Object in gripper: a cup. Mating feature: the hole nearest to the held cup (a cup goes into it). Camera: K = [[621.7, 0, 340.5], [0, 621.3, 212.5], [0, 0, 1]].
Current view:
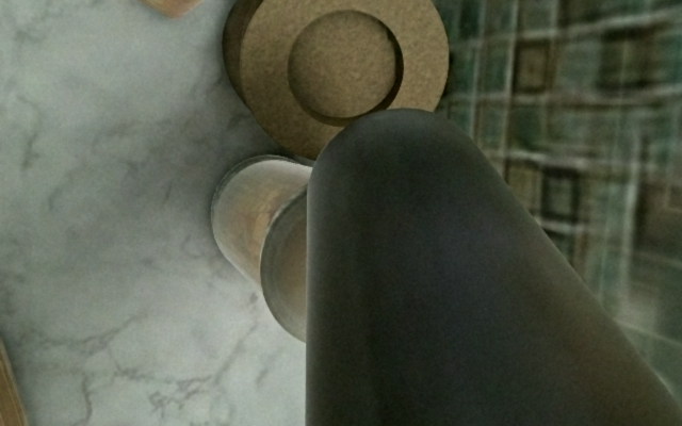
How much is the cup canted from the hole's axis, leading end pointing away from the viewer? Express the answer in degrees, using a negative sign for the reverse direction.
1
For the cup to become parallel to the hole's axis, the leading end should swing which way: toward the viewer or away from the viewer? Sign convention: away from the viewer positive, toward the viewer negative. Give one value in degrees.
-1
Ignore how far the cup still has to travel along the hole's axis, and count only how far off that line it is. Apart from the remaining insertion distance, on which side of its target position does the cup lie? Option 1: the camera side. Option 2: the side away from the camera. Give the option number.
1
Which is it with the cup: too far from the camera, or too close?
Too close to the camera, 15 mm.
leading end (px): [396, 193]
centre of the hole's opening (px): [346, 71]
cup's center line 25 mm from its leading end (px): [408, 228]
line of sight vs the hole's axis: 22°
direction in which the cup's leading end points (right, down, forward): [-0.10, -0.53, 0.84]
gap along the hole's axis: 173 mm
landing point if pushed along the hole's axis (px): [344, 47]
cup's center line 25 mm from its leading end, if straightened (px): [409, 229]
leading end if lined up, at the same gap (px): [397, 225]
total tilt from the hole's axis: 1°
